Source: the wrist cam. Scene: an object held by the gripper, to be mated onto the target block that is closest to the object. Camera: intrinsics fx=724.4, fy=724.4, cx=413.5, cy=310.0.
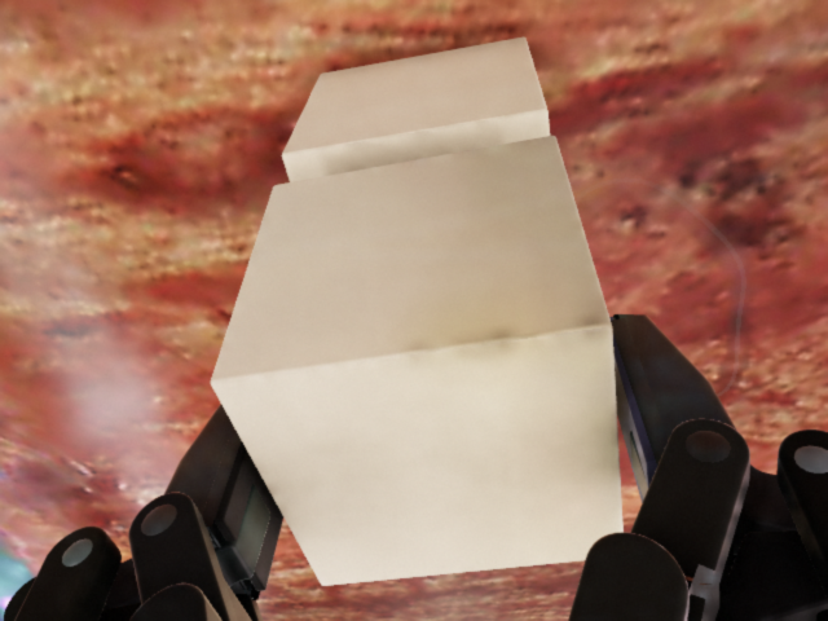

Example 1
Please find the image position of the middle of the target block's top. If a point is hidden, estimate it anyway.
(434, 250)

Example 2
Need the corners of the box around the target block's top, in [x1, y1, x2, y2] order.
[278, 107, 569, 362]

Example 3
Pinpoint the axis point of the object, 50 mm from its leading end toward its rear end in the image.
(437, 438)

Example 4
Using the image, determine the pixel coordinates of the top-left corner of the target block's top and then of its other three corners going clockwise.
(278, 153), (549, 107), (569, 334), (344, 362)

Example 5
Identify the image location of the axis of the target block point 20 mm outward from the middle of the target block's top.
(433, 297)

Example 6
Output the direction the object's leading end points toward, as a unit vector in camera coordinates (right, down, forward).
[0.02, -0.64, 0.77]

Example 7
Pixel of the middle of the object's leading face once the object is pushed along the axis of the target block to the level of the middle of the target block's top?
(437, 254)

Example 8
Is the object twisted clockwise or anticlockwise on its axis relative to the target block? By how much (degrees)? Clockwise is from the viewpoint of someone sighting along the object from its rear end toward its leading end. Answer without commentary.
Anticlockwise, 1°

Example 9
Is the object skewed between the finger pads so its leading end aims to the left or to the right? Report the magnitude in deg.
0°

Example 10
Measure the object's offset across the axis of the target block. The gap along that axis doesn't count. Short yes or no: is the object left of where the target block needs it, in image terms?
No

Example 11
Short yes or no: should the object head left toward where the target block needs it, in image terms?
Yes

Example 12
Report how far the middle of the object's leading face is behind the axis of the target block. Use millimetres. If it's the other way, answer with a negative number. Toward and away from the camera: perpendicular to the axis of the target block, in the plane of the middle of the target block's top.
1.1

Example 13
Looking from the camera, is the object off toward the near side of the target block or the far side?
Far side

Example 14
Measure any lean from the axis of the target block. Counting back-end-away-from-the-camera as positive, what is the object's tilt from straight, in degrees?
5 degrees

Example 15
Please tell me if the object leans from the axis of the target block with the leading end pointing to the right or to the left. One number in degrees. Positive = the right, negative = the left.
-1

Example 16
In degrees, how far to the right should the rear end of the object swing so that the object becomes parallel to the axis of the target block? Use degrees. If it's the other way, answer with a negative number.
-1

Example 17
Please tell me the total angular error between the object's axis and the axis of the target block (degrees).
5°
